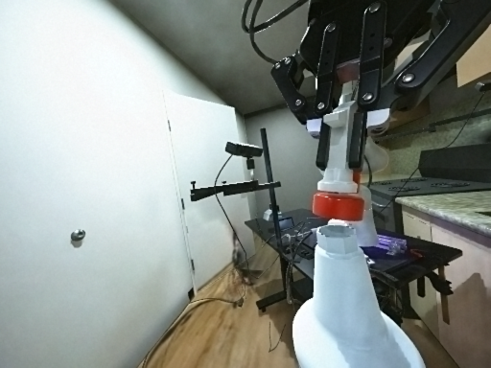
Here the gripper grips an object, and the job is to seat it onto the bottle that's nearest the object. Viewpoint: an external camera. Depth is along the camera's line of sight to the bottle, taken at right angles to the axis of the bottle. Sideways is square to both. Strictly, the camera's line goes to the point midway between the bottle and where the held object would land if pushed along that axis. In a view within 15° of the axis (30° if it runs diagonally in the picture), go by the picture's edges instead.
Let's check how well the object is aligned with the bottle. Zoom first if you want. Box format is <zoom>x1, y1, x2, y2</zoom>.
<zoom>230, 90, 410, 270</zoom>
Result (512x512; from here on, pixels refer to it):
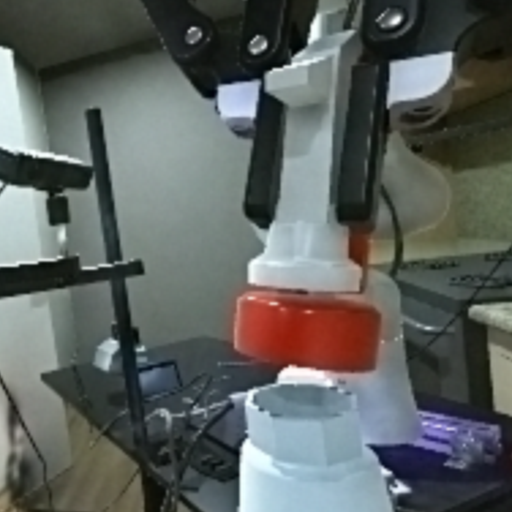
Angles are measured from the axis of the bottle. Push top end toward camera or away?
toward
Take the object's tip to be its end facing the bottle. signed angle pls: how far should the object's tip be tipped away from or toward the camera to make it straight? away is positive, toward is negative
+6°
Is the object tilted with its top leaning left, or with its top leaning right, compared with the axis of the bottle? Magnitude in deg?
10° right
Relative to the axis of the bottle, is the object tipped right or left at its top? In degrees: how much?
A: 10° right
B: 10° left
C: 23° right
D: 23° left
A
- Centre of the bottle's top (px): (299, 399)
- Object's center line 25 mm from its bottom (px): (308, 261)
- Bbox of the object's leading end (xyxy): [233, 341, 377, 372]
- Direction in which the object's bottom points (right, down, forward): [-0.06, 1.00, 0.05]
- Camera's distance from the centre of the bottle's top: 14.6 cm
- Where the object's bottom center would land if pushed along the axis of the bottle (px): (305, 397)
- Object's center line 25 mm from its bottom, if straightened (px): (290, 261)
